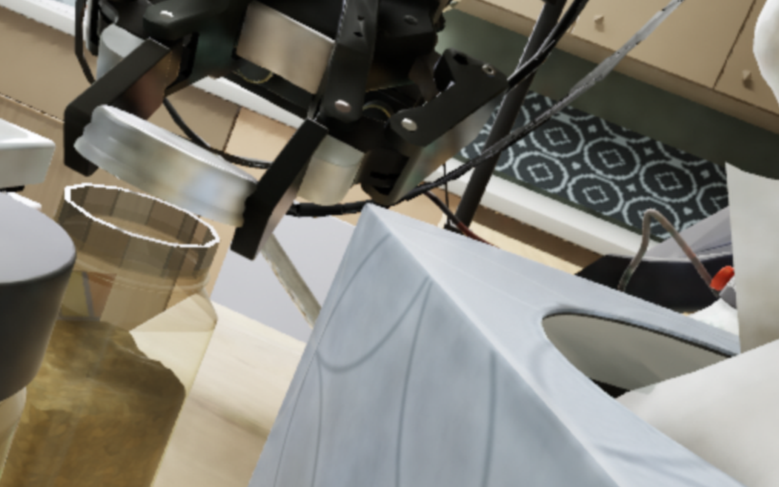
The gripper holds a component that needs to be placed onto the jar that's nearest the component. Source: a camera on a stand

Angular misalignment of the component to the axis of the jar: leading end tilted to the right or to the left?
left
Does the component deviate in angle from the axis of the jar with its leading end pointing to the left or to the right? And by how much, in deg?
left, 6.8°
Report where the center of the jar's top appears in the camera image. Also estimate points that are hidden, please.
(144, 214)
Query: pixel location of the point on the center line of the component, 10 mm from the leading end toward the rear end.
(180, 149)
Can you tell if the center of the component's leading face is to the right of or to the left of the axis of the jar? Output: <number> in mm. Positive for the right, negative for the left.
+1.7
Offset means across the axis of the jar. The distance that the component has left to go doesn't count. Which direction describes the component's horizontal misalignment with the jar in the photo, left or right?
Right
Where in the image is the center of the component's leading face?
(162, 186)
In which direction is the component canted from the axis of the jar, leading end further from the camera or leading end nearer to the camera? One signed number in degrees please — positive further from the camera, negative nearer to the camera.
-5.9
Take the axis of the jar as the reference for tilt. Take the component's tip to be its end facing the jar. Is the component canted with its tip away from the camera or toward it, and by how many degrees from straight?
Tip toward the camera, 5.9°
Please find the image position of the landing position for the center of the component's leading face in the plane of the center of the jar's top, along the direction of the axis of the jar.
(151, 215)
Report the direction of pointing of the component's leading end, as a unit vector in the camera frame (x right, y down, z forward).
[-0.45, 0.89, 0.00]
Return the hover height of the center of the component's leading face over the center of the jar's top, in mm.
7.7 mm
